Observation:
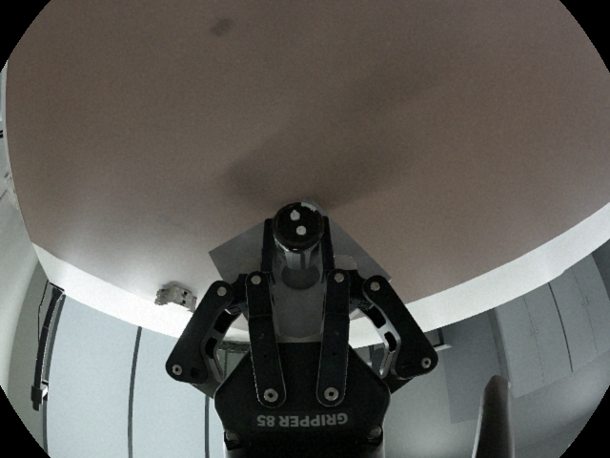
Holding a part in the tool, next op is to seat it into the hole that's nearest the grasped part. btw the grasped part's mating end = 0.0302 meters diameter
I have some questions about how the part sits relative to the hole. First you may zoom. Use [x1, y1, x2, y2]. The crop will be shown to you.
[240, 170, 370, 300]
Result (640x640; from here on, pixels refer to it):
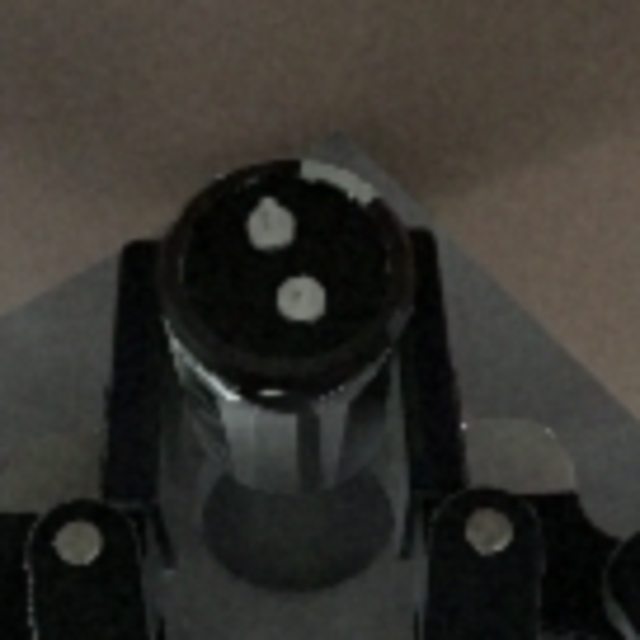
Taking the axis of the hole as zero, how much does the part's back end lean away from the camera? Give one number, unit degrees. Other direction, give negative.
-11
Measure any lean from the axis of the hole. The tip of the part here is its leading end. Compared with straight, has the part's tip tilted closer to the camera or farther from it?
Farther from the camera.
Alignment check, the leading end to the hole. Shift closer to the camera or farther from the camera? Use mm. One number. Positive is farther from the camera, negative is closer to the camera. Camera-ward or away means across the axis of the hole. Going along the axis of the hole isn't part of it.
-11
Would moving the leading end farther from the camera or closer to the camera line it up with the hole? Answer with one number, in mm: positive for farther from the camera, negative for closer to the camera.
-11
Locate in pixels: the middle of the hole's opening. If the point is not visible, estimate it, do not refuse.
[296, 498]
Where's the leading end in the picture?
[290, 398]
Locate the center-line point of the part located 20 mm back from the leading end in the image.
[289, 346]
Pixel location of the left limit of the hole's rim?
[193, 502]
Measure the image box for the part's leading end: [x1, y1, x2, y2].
[189, 306, 392, 496]
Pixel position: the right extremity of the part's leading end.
[392, 394]
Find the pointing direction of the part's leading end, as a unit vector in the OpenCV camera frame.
[-0.01, 0.44, 0.90]
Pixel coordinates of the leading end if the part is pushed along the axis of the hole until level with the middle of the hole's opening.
[292, 436]
